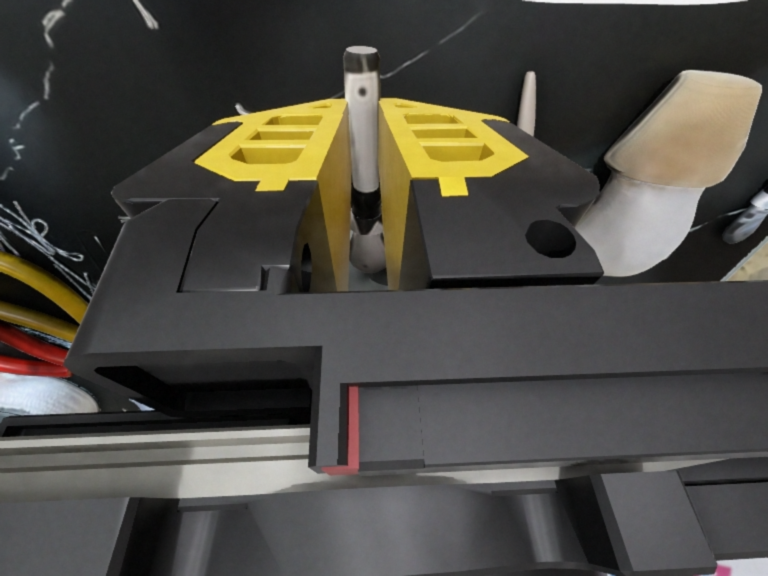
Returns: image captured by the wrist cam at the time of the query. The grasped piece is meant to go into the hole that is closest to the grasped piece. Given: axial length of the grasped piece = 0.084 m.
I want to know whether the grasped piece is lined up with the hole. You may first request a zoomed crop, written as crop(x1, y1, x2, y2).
crop(240, 140, 440, 340)
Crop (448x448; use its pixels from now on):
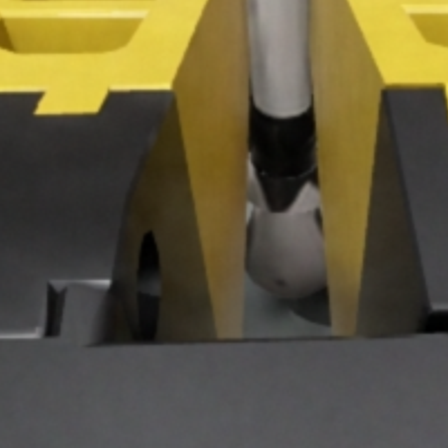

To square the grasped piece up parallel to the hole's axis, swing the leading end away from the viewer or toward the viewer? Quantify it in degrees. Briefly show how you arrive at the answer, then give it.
If it were straight, the grasped piece would be seen about 38° from end-on
It's seen about 37° from end-on
Its rear end leans 38 - 37 = 1° toward the viewer, so its leading end points away from the viewer
Answer: 1 deg toward

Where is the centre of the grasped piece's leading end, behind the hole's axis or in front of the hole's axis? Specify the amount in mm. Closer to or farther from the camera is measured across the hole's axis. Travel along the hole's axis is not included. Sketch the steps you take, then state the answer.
Leading end at (289, 291), hole at (338, 306)
Gap along the axis ≈ 2.5 mm
Pushed straight in, it lands at (290, 299)
Its miss has a component of 6.3 px away from the viewer
Scale that way ≈ 4.15 px/mm
Offset = 6.3 / 4.15 = 1.5 mm
Answer: 1.5 mm behind

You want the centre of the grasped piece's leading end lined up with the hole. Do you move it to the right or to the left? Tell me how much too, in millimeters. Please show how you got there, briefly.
Leading end at (289, 291), hole at (338, 306)
Gap along the axis ≈ 2.5 mm
Pushed straight in, it lands at (290, 299)
Its miss has a component of 48.2 px to the left
Scale that way ≈ 5.22 px/mm
Offset = 48.2 / 5.22 = 9.2 mm
Answer: 9.2 mm right
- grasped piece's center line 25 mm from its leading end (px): (287, 198)
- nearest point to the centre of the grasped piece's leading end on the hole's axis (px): (338, 299)
